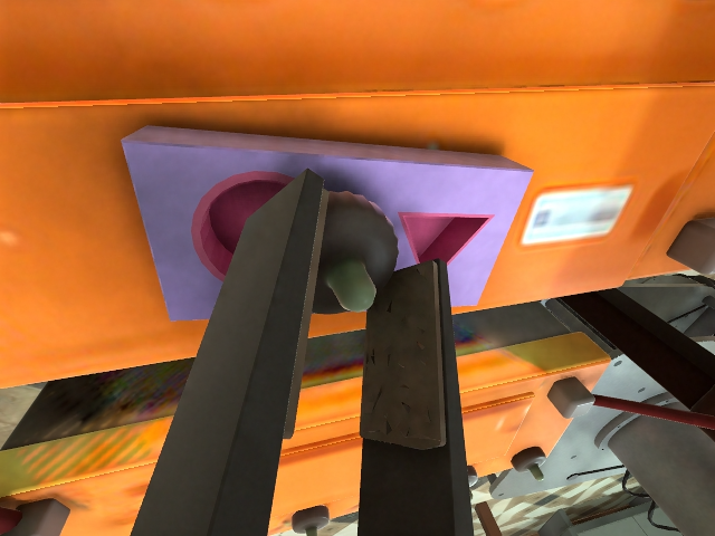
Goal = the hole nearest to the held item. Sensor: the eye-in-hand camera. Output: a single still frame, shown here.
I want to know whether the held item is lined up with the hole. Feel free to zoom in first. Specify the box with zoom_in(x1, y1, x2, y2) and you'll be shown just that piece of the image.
zoom_in(160, 10, 530, 380)
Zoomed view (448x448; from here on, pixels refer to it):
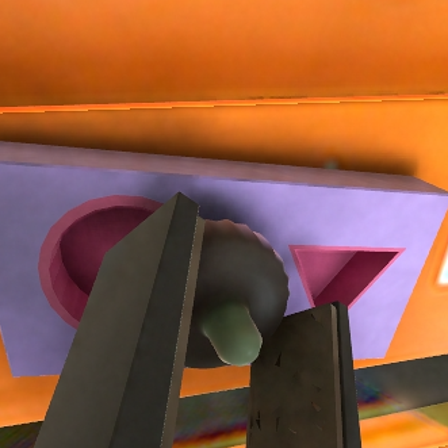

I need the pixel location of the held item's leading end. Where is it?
[208, 289]

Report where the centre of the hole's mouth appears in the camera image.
[131, 278]

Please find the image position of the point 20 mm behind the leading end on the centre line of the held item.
[236, 340]

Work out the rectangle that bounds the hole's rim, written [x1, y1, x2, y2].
[49, 205, 205, 338]

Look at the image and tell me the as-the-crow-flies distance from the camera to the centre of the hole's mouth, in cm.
10.1 cm

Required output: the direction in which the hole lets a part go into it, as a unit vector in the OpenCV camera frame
[-0.21, -0.55, 0.81]

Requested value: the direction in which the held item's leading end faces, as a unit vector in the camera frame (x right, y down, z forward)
[-0.35, -0.55, 0.76]

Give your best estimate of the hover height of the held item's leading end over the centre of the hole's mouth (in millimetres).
11.4 mm

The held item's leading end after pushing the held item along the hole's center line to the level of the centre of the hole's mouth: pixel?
[202, 267]

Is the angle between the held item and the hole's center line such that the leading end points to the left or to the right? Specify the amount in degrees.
left, 8 degrees

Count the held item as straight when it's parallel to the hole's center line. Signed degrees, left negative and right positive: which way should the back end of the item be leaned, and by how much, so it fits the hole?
-8°

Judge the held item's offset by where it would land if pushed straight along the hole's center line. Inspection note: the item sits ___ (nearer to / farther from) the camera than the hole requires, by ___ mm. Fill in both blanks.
Nearer to, 1.2 mm

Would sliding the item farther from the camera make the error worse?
No

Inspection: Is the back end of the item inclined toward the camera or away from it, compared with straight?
The back end is inclined 2° away from the camera.

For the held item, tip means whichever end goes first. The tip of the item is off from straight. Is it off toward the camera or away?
toward
